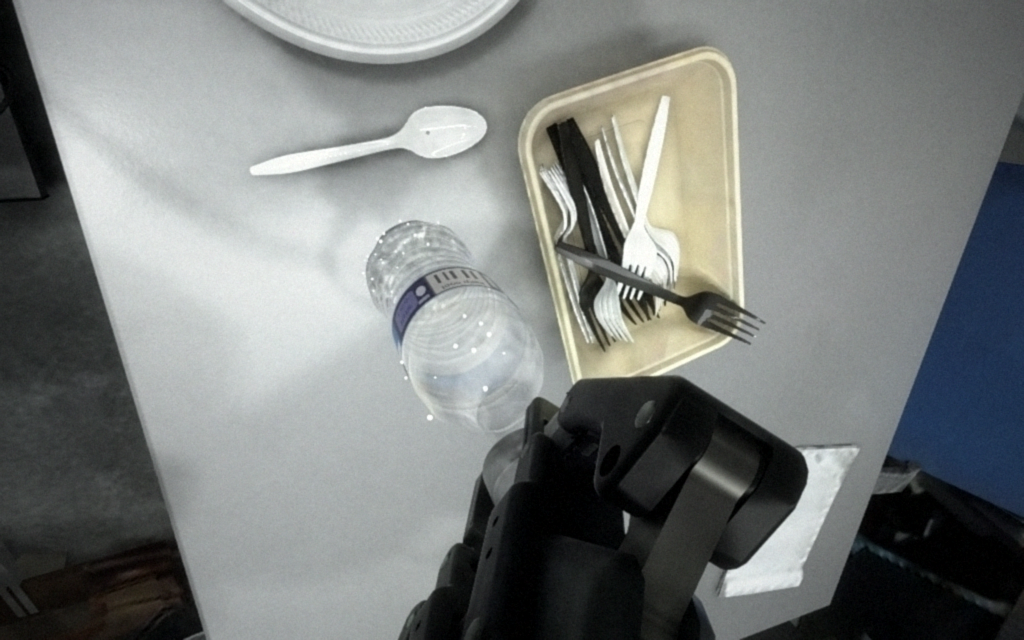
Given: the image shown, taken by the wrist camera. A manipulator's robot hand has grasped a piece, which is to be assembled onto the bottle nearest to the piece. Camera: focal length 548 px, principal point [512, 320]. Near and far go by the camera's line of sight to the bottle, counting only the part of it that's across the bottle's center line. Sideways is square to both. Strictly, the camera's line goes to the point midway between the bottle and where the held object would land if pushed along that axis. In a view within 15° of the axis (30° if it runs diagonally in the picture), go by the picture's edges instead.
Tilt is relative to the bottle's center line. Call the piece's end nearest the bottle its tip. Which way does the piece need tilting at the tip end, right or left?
Left
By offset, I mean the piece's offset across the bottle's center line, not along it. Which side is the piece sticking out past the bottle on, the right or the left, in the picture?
left
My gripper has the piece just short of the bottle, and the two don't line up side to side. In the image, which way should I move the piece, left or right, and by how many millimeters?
Right, 4 mm
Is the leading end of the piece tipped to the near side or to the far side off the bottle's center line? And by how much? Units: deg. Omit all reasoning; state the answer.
3° to the near side
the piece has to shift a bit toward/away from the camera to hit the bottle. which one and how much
away, 4 mm
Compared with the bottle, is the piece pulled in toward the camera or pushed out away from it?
Pulled in
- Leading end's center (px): [522, 460]
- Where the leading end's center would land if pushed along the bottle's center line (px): [500, 422]
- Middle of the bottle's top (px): [514, 423]
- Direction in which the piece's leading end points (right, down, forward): [-0.33, -0.46, 0.82]
